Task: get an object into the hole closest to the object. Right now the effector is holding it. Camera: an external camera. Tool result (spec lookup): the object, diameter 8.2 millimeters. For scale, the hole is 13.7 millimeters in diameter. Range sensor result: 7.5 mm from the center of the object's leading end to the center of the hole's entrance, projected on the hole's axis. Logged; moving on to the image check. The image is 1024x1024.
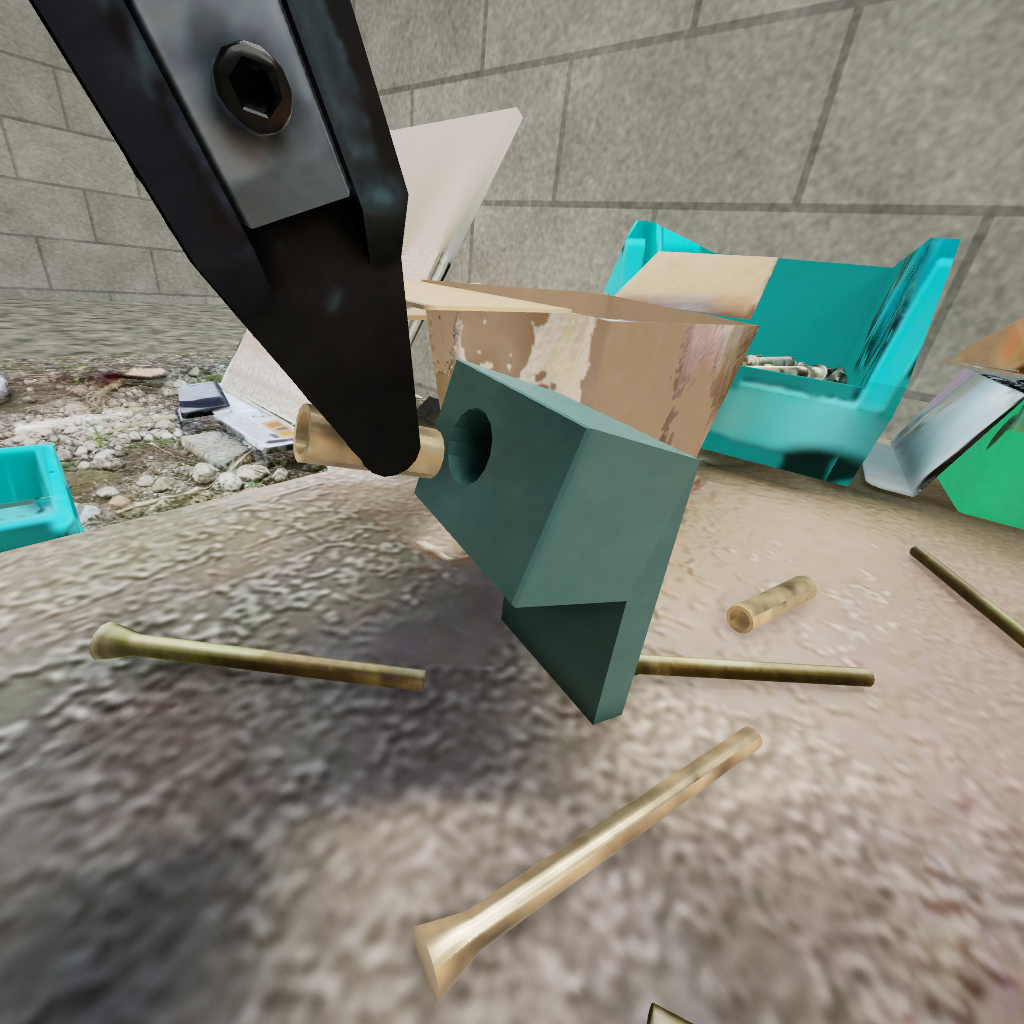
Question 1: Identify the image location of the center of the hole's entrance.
(468, 446)

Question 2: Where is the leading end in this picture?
(431, 453)

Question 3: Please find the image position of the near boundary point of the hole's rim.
(491, 450)

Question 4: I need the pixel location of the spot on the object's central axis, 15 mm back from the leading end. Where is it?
(342, 439)

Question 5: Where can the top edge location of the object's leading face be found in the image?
(435, 428)

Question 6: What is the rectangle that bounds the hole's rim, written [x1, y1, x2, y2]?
[447, 408, 492, 485]

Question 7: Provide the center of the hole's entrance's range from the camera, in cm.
8.6 cm

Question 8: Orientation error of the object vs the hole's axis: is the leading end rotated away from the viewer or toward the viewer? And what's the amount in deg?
away, 1°

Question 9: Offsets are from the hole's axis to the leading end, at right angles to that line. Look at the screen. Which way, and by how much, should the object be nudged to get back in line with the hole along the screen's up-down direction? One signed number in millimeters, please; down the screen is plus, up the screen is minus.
-2.4 mm

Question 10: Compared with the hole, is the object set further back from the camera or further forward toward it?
Further forward

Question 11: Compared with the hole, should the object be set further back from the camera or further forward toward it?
Further back
